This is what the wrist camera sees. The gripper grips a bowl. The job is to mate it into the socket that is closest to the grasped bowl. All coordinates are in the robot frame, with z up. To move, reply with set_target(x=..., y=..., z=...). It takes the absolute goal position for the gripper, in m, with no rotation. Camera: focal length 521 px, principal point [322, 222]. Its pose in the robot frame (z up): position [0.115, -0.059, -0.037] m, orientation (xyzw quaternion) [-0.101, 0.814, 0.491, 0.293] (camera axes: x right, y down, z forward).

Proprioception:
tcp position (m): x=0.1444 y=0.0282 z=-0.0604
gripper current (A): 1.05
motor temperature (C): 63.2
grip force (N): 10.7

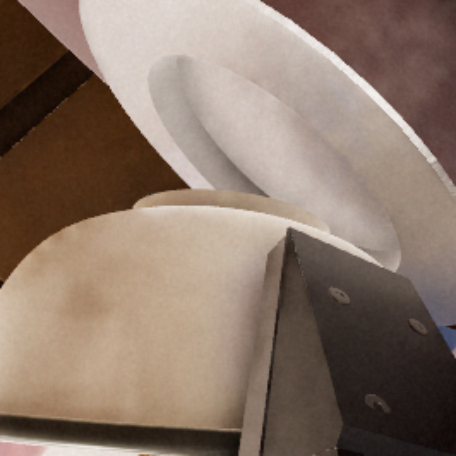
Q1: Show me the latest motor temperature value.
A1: 63.2 C
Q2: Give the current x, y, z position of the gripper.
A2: x=0.1444 y=0.0282 z=-0.0604
